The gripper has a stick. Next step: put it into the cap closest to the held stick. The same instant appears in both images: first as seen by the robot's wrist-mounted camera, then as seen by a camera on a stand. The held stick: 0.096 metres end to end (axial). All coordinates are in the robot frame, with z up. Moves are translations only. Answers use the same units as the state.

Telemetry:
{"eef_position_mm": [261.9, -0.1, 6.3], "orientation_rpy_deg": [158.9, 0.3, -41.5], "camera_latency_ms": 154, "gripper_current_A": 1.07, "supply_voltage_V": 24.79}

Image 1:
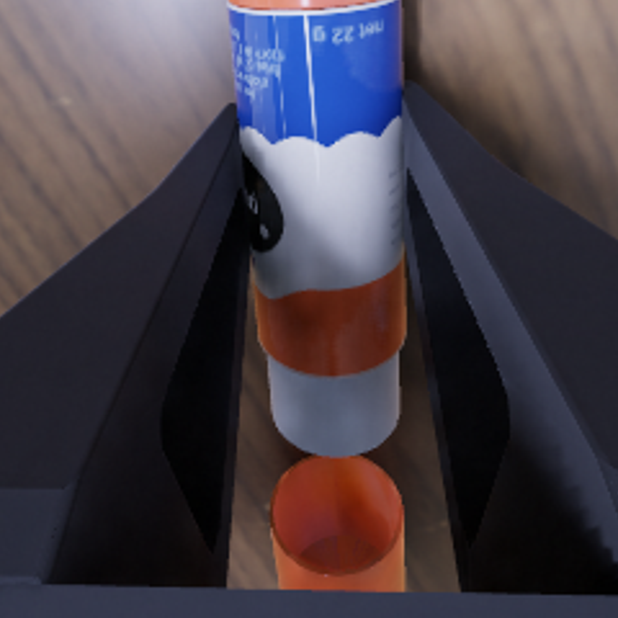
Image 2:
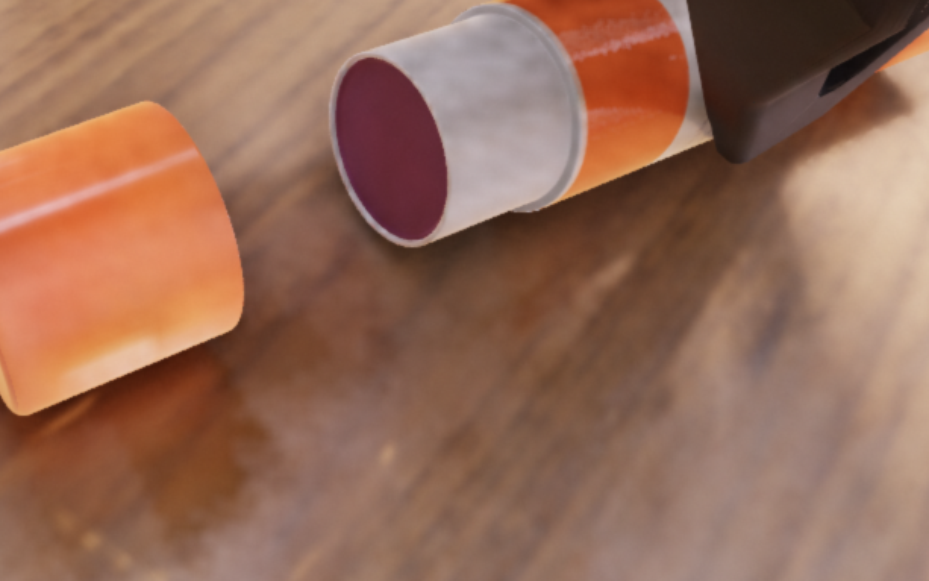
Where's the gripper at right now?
[261.9, -0.1, 6.3]
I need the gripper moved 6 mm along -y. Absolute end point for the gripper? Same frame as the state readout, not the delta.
[261.9, -6.1, 6.3]
